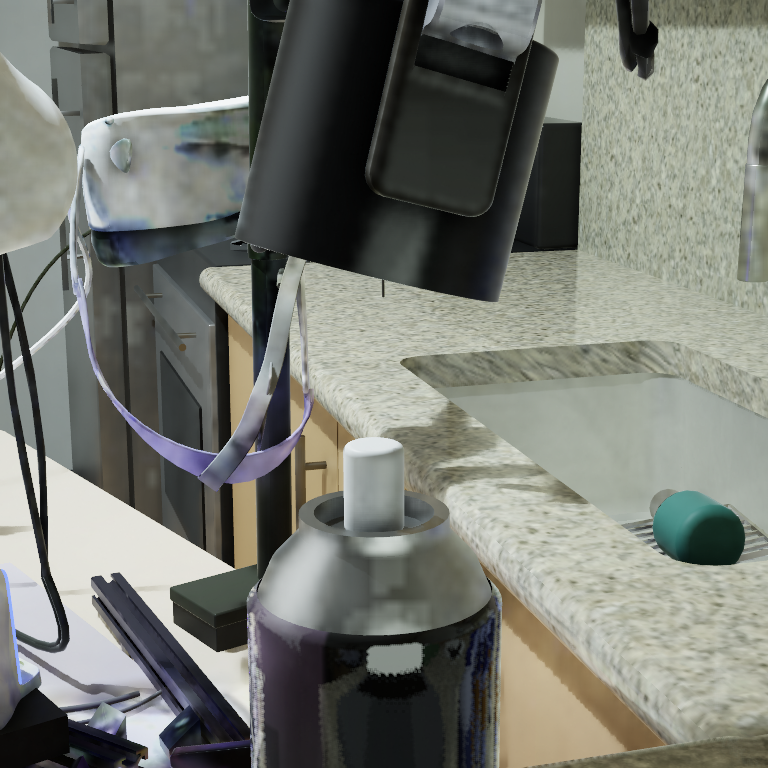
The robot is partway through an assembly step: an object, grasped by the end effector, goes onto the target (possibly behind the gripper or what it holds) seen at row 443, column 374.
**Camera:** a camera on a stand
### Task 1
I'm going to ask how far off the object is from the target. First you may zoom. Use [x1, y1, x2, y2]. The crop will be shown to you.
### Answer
[160, 110, 550, 500]
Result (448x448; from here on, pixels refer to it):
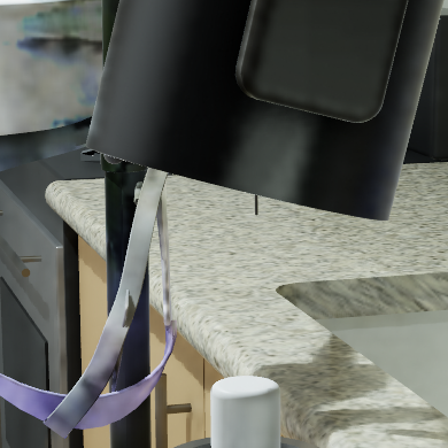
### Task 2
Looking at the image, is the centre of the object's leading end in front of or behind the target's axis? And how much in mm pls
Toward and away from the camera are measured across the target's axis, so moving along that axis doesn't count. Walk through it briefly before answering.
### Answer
Leading end at [237, 183], target at [246, 383]
Gap along the axis ≈ 34.6 mm
Pushed straight on, it lands at [237, 385]
Its miss has a component of 1.4 px toward the viewer
Scale that way ≈ 1.67 px/mm
Offset = 1.4 / 1.67 = 0.8 mm
Final answer: In front, 0.8 mm
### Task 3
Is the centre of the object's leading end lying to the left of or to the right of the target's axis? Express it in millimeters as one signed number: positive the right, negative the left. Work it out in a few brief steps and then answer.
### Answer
Leading end at [237, 183], target at [246, 383]
Gap along the axis ≈ 34.6 mm
Pushed straight on, it lands at [237, 385]
Its miss has a component of 8.4 px to the left
Scale that way ≈ 5.87 px/mm
Offset = 8.4 / 5.87 = 1.4 mm
Final answer: -1.4
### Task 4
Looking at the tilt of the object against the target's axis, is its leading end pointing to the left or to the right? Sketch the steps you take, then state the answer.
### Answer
Leading end at [237, 183]
10 mm back along its center line: [251, 124]
If it were straight, that would be at [237, 123]
The difference has a component of 14.8 px to the right
At about 6.1 px/mm, that's 14.8 / 6.1 = 2.4 mm
Its back end leans asin(2.4 / 10) = 14° that way, so its leading end points to the left
Final answer: Left
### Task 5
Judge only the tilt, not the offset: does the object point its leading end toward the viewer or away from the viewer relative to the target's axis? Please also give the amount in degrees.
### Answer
Toward, 7°
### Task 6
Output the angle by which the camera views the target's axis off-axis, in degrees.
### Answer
74°
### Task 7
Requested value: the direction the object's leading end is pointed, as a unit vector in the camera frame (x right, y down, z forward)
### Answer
[-0.24, 0.96, 0.12]
